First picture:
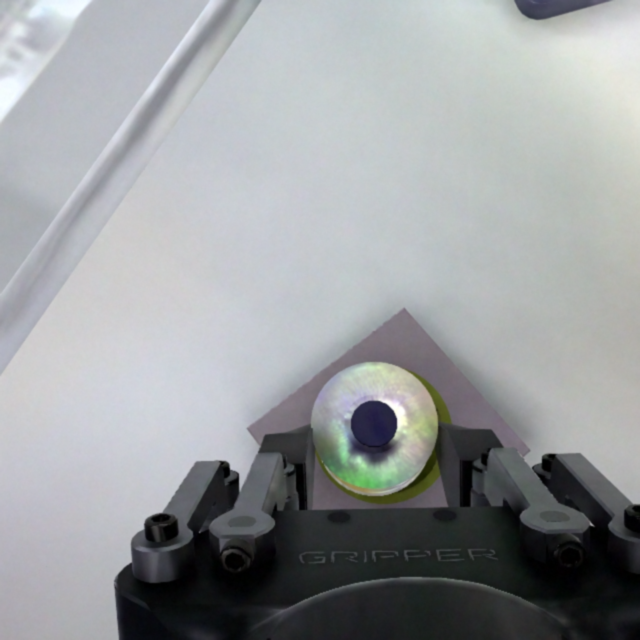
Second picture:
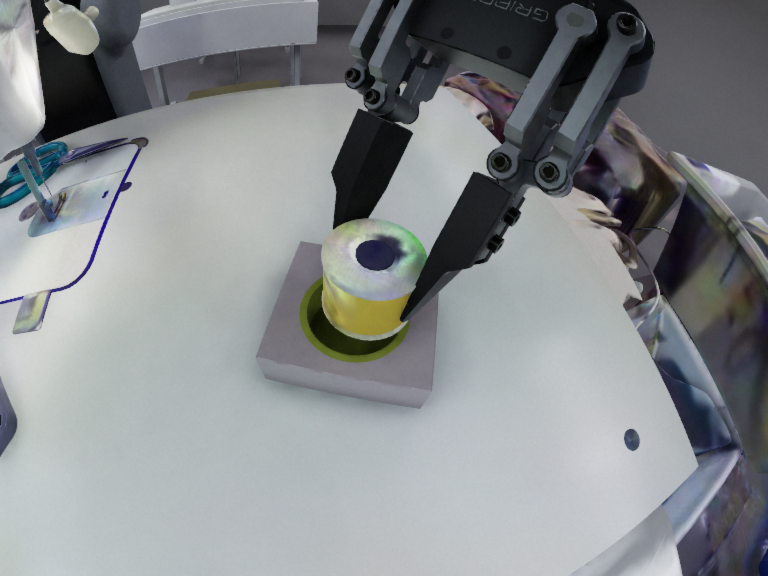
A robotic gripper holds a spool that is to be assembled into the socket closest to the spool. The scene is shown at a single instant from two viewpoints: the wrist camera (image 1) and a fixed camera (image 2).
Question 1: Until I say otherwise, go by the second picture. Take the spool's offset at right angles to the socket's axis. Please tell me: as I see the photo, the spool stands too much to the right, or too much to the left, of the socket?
Too much to the right
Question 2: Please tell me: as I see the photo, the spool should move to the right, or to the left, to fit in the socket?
To the left
